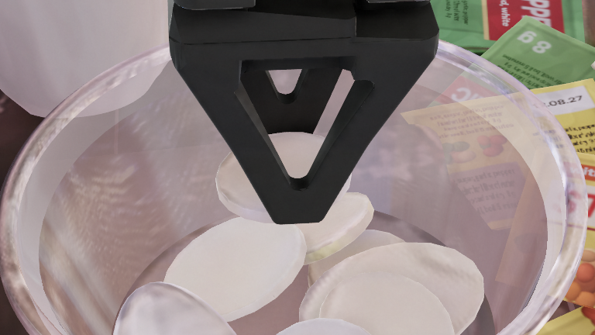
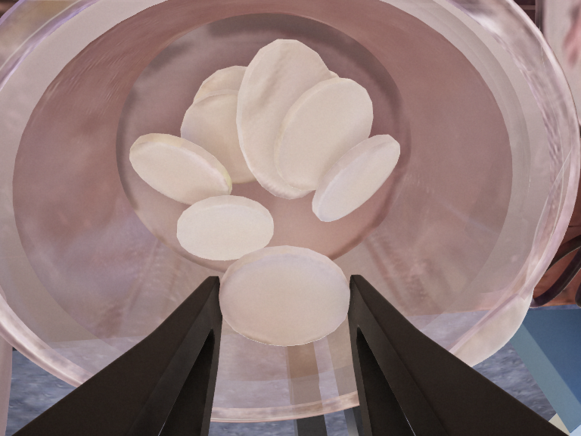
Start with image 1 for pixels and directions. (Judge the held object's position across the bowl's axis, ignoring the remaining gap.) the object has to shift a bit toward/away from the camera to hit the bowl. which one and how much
away, 1 mm

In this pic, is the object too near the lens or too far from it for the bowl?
Too near

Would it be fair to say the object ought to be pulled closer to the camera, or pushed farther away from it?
pushed

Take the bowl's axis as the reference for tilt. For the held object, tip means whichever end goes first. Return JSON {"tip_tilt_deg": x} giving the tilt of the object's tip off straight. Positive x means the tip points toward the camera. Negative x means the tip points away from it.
{"tip_tilt_deg": 3.2}

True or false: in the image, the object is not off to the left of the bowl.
False

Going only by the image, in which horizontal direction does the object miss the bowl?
Leftward

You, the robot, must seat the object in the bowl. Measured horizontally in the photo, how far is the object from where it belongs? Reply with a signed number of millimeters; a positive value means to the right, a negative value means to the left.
-1 mm
